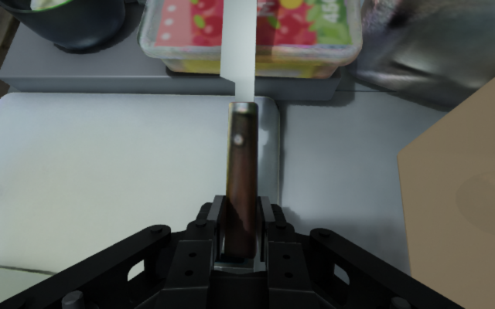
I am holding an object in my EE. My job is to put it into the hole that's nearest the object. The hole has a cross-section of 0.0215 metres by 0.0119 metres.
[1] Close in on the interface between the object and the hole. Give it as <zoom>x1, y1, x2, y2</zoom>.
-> <zoom>190, 150, 320, 280</zoom>
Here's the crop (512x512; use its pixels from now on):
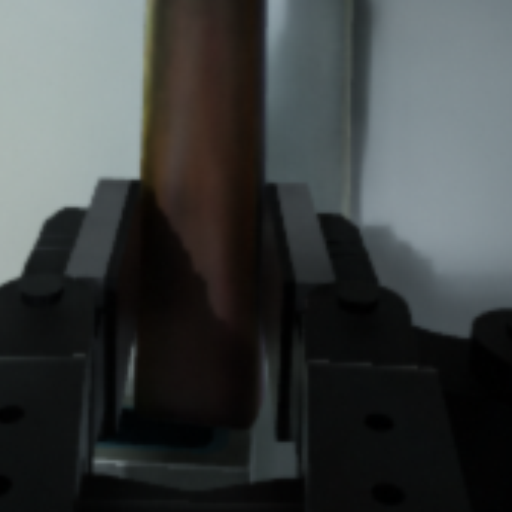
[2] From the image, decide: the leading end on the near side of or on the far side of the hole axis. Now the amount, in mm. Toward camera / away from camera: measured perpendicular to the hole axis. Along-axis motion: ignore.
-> 0.0 mm
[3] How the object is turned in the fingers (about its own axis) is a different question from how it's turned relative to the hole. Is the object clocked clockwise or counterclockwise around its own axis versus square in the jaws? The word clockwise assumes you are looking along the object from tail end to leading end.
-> clockwise
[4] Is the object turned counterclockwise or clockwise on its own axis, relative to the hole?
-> clockwise
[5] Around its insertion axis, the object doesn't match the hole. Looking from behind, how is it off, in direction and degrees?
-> Clockwise by 8°
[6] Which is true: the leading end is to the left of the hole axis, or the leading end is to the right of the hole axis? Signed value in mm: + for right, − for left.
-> 8.0
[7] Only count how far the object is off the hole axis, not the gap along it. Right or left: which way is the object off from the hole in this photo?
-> It's off to the right.
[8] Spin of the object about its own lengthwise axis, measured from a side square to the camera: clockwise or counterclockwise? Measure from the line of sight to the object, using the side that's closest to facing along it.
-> clockwise
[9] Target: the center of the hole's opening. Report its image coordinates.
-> (149, 427)
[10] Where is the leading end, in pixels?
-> (198, 414)
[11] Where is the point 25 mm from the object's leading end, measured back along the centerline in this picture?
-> (201, 266)
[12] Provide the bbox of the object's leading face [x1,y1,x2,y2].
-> [131, 393, 263, 438]
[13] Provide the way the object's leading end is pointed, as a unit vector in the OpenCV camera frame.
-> [-0.02, 1.00, 0.09]
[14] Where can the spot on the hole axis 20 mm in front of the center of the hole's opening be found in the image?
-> (151, 308)
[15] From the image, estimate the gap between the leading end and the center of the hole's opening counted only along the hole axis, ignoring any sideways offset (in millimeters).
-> 2.1 mm
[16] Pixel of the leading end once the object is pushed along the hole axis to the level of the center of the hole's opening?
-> (198, 426)
